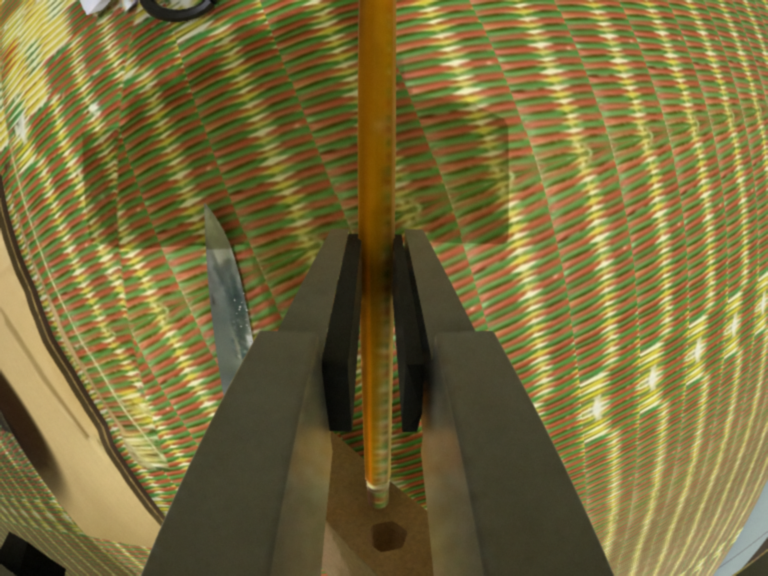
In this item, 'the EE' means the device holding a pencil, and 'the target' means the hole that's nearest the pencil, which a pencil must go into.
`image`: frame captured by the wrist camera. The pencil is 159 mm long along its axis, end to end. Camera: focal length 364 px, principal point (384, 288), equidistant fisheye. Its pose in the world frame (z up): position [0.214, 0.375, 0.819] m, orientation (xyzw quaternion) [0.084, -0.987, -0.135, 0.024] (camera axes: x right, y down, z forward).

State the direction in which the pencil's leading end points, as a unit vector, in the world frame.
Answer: [-0.17, 0.98, -0.07]

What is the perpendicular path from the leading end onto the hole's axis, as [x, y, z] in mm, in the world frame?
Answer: [-2.6, -0.5, 10.1]

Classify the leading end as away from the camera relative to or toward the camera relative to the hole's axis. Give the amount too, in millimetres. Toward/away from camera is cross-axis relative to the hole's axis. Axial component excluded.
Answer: Away, 10.1 mm

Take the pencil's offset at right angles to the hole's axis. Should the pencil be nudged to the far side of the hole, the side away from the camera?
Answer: No

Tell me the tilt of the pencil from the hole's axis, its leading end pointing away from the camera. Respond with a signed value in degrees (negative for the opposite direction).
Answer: +4

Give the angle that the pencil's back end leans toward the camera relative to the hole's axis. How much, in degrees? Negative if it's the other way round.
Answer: +4

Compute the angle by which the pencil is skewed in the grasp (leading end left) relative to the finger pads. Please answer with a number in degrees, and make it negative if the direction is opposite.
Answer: 0

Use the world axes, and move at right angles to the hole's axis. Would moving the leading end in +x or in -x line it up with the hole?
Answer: -x

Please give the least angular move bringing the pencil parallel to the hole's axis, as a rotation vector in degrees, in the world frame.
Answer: [4, 1, 0]

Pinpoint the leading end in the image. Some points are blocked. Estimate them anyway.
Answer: (378, 502)

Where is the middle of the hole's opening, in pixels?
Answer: (387, 536)

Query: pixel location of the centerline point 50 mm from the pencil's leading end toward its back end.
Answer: (377, 384)

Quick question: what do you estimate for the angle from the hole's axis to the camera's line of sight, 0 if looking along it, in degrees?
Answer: 35 degrees

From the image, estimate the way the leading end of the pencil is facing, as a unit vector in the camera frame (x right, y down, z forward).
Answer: [0.00, 0.94, 0.34]

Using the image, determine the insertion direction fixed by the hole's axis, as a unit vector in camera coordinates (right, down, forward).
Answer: [0.00, 0.96, 0.27]

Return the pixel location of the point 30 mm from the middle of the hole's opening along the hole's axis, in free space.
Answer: (387, 475)

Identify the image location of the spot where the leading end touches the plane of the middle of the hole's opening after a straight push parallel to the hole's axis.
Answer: (378, 513)

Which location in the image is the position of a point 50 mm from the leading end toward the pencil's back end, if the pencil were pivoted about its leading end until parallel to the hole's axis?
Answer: (375, 376)
